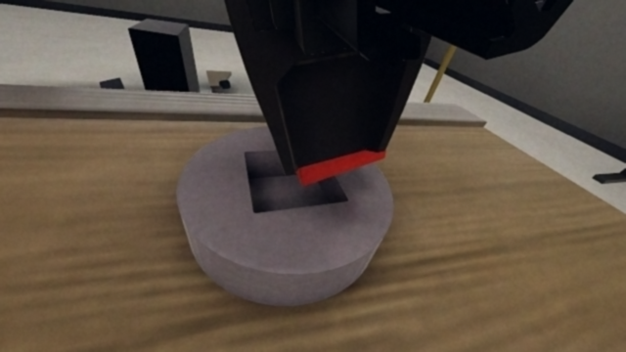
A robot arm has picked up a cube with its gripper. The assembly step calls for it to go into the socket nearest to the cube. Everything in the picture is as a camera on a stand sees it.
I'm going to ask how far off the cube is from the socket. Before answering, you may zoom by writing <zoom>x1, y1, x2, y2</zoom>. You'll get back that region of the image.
<zoom>180, 0, 450, 270</zoom>
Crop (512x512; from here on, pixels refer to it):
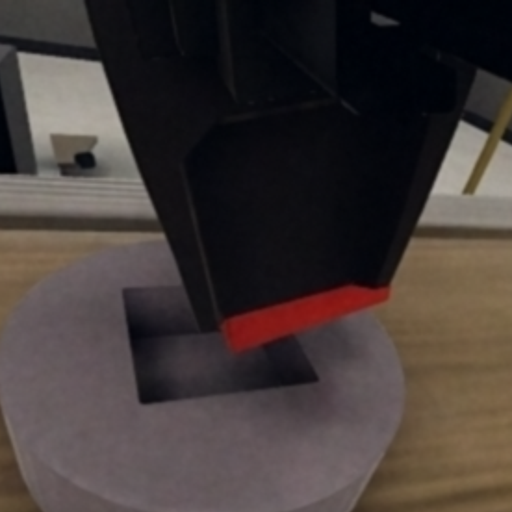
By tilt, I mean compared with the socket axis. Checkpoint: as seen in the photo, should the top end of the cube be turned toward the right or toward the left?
right
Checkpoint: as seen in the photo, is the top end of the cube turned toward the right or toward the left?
left
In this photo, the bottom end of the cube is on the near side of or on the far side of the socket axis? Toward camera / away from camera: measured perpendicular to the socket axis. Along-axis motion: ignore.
far side
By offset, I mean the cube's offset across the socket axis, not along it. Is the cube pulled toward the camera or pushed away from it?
pushed
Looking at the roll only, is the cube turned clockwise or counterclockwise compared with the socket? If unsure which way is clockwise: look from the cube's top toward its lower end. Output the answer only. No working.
counterclockwise
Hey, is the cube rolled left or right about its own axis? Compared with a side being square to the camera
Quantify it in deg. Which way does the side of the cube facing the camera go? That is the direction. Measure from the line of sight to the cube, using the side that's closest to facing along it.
22° right
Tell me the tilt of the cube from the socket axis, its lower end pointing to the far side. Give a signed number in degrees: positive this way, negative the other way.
9
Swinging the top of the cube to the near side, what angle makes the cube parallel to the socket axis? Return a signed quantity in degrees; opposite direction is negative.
-9
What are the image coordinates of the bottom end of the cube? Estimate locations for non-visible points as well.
[278, 277]
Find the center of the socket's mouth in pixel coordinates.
[213, 331]
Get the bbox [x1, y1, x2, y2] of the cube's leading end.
[184, 218, 390, 356]
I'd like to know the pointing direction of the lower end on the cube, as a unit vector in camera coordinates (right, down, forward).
[0.08, 0.69, 0.72]
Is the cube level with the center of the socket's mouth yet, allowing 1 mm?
no
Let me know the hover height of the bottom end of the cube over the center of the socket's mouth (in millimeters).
9.9
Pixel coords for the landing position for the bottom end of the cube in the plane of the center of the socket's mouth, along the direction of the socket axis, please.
[269, 318]
